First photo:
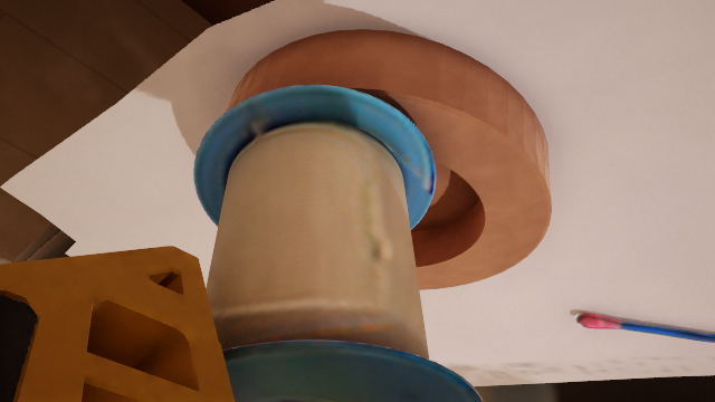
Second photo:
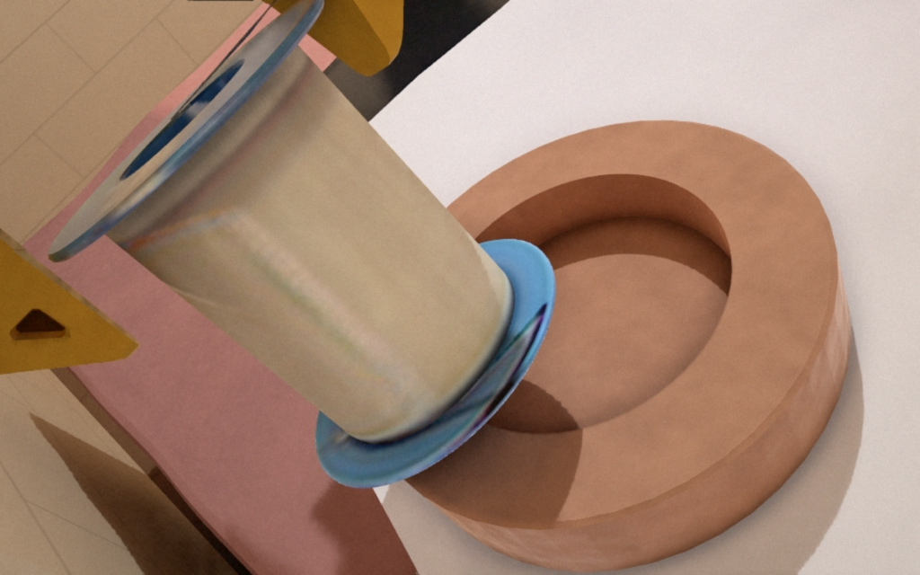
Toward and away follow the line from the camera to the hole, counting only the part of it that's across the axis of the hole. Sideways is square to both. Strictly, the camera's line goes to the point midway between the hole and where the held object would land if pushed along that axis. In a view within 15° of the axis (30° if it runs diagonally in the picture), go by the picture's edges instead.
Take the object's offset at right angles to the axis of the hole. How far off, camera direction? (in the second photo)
2.0 mm too close to the camera.
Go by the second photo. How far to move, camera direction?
2.0 mm away from the camera.
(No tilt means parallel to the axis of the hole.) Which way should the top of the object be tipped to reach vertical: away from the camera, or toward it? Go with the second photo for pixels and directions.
toward
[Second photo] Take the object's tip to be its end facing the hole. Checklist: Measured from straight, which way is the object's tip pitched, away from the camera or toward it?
The tip is pitched 14.4° toward the camera.
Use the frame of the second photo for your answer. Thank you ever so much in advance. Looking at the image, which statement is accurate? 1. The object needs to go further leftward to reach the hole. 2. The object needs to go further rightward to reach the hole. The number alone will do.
2
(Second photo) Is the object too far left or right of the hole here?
left
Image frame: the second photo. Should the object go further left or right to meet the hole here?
right
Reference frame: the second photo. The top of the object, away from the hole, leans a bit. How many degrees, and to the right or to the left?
5.7° to the left
